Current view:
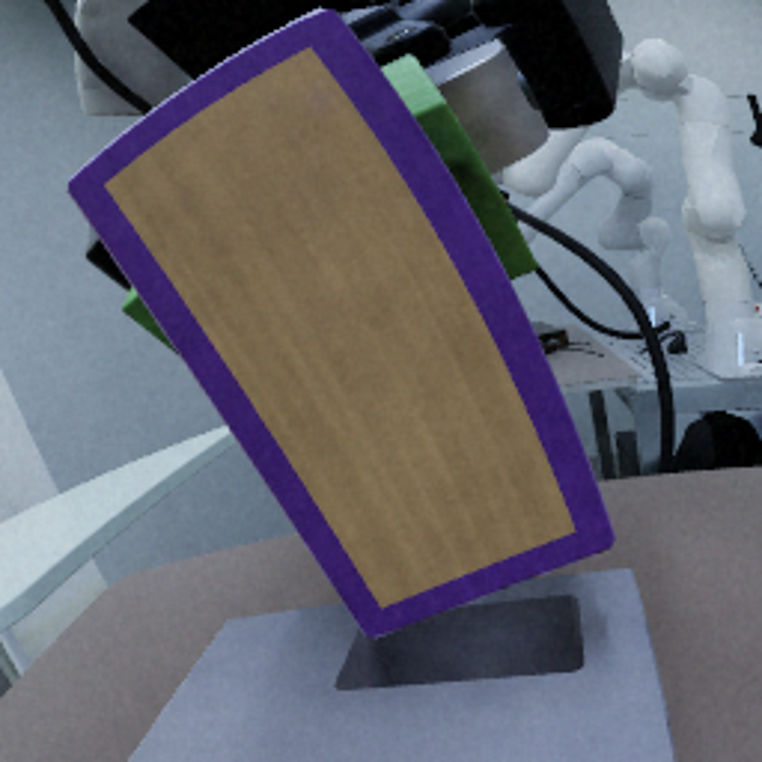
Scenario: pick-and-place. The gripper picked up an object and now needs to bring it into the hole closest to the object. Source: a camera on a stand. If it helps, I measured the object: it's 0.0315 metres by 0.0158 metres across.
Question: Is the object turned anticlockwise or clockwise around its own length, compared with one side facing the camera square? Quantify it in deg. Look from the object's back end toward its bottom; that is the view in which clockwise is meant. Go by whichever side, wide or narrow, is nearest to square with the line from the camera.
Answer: clockwise, 8°
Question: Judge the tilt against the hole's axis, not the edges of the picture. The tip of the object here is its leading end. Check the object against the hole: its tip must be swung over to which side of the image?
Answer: Left
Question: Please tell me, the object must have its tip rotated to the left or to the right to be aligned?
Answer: To the left.
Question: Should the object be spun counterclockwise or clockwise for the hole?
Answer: Clockwise
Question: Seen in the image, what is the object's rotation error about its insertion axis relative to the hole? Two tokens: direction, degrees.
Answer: anticlockwise 8
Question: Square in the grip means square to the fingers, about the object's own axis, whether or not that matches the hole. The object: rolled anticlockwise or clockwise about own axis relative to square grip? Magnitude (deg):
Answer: anticlockwise, 9°
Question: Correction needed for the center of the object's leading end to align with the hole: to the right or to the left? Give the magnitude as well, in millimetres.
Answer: left, 5 mm
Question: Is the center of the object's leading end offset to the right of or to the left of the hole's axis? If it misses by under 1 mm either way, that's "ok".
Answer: right
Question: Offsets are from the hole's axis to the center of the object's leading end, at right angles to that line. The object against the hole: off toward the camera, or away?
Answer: toward the camera
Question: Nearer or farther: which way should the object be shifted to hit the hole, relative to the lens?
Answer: Farther
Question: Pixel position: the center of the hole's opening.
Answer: (460, 640)
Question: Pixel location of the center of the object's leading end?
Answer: (485, 566)
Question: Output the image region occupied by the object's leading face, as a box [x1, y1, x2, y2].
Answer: [367, 497, 621, 646]
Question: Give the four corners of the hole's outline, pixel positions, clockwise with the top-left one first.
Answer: (363, 618), (577, 593), (585, 671), (331, 691)
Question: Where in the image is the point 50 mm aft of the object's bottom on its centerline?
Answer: (271, 192)
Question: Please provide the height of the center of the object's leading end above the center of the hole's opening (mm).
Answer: 13 mm
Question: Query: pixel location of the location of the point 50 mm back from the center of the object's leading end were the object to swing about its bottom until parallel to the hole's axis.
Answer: (365, 154)
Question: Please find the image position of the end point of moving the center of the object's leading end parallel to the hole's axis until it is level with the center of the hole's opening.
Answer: (502, 648)
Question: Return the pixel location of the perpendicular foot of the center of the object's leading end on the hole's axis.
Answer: (440, 562)
